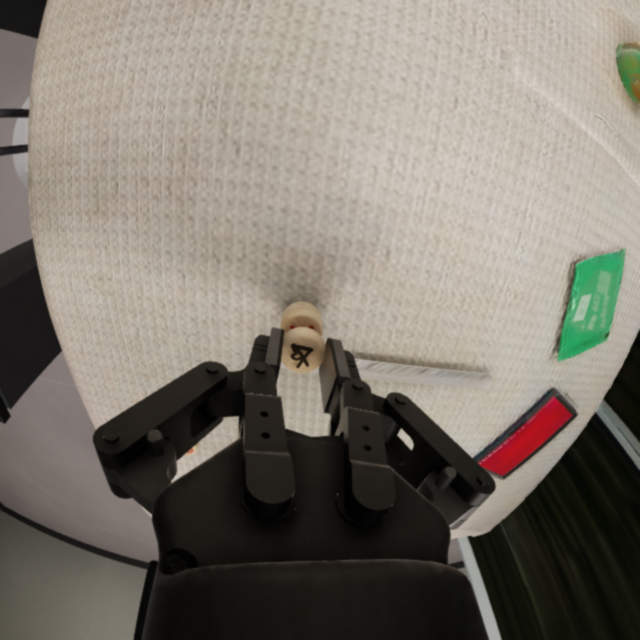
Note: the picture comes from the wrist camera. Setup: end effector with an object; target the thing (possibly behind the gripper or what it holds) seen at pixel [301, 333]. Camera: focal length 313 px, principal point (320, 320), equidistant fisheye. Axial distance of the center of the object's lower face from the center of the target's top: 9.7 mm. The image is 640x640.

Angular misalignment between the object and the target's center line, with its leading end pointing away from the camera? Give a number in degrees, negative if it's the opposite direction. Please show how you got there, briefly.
If it were straight, the object would be seen about 33° from end-on
It's seen about 31° from end-on
Its rear end leans 33 - 31 = 2° toward the camera, so its leading end points away from the camera
=> 2

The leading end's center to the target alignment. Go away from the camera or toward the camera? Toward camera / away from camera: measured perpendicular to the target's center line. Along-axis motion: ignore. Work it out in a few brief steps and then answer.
Leading end at (302, 344), target at (301, 333)
Gap along the axis ≈ 9.7 mm
Pushed straight on, it lands at (301, 335)
Its miss has a component of 2.6 px away from the camera
Scale that way ≈ 1.48 px/mm
Offset = 2.6 / 1.48 = 1.8 mm
=> toward
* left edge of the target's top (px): (281, 333)
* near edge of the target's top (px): (301, 315)
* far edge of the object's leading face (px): (302, 362)
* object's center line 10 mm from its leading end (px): (302, 354)
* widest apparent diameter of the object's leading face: 43 px
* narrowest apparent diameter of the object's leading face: 36 px
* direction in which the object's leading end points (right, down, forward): [-0.06, -0.45, 0.89]
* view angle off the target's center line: 31 deg
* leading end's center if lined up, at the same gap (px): (301, 342)
